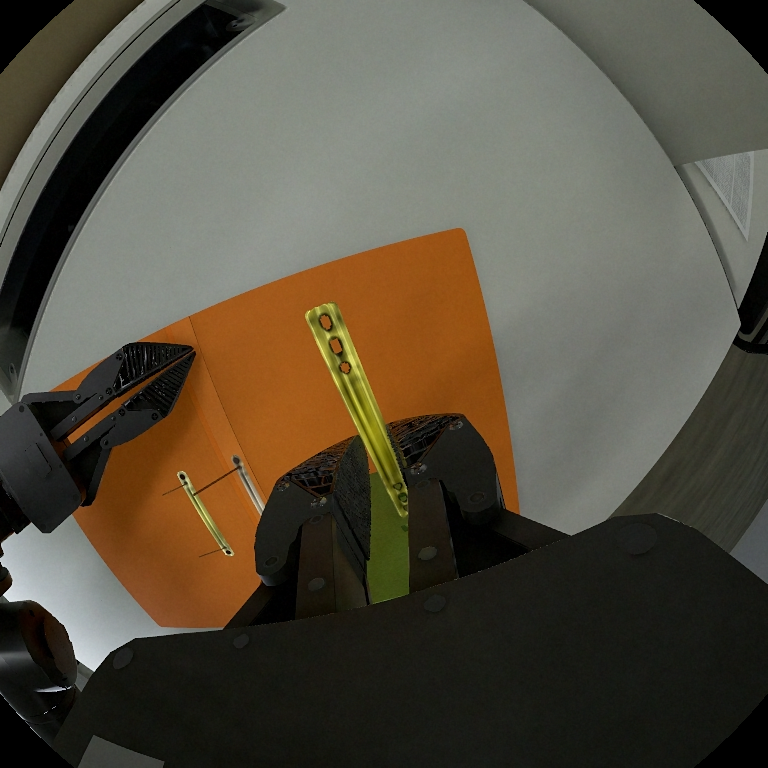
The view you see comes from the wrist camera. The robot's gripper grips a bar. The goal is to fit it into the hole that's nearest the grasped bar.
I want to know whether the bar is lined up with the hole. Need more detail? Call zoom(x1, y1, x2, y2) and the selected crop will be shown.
zoom(340, 430, 450, 540)
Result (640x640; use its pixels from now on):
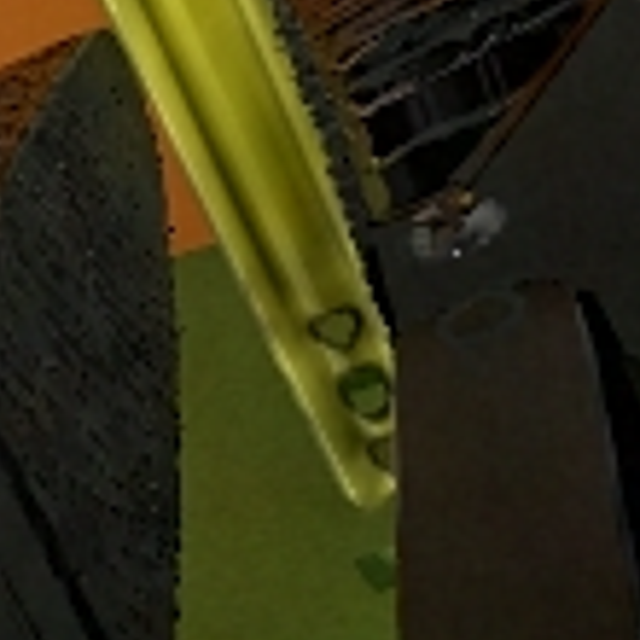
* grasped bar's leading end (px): (411, 490)
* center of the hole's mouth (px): (441, 551)
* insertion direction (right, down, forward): [0.31, 0.91, 0.28]
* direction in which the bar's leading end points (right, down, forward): [0.30, 0.80, 0.52]
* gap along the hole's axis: 7.4 mm
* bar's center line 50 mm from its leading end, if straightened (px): (265, 94)
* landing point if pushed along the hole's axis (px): (430, 539)
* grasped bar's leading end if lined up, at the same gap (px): (422, 501)
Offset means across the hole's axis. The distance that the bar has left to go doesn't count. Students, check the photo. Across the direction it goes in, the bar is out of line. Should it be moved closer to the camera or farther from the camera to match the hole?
Closer
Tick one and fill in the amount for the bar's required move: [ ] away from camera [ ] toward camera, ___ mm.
Toward camera, 2.5 mm
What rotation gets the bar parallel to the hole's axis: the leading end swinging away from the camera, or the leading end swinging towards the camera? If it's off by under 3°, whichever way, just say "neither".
towards
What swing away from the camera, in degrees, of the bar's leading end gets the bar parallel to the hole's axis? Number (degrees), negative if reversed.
-15
